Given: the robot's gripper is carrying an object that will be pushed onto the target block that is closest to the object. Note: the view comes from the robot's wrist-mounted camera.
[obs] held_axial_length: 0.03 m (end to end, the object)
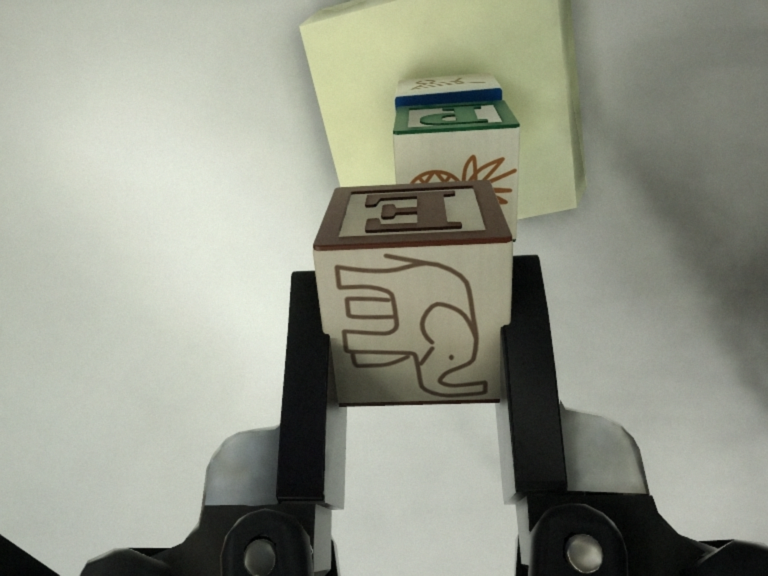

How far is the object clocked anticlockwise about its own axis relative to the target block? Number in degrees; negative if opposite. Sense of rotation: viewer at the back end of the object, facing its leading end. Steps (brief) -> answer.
Across its leading end, its midline runs from (341, 257) to (489, 251)
Matched to the target block, that would run from (342, 258) to (489, 251)
So it's rolled about 0°
So: 0

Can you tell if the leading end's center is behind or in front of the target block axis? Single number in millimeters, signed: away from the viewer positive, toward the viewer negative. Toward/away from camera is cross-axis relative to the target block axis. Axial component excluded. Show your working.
Leading end at (415, 254), target block at (456, 189)
Gap along the axis ≈ 30.8 mm
Pushed straight on, it lands at (416, 202)
Its miss has a component of 9.7 px away from the viewer
Scale that way ≈ 3.92 px/mm
Offset = 9.7 / 3.92 = 2.5 mm
So: 2.5

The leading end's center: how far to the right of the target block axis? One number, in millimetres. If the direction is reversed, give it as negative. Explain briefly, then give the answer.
Leading end at (415, 254), target block at (456, 189)
Gap along the axis ≈ 30.8 mm
Pushed straight on, it lands at (416, 202)
Its miss has a component of 41.7 px to the left
Scale that way ≈ 4.12 px/mm
Offset = 41.7 / 4.12 = 10.1 mm
So: -10.1

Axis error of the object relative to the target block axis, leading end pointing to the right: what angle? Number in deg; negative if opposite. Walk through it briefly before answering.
Leading end at (415, 254)
20 mm back along its center line: (415, 301)
If it were straight, that would be at (414, 303)
The difference has a component of 1.5 px to the right
At about 5.87 px/mm, that's 1.5 / 5.87 = 0.3 mm
Its back end leans asin(0.3 / 20) = 1° that way, so its leading end points to the left
So: -1
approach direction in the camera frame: [0.05, -0.47, 0.88]
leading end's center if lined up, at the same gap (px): (465, 239)
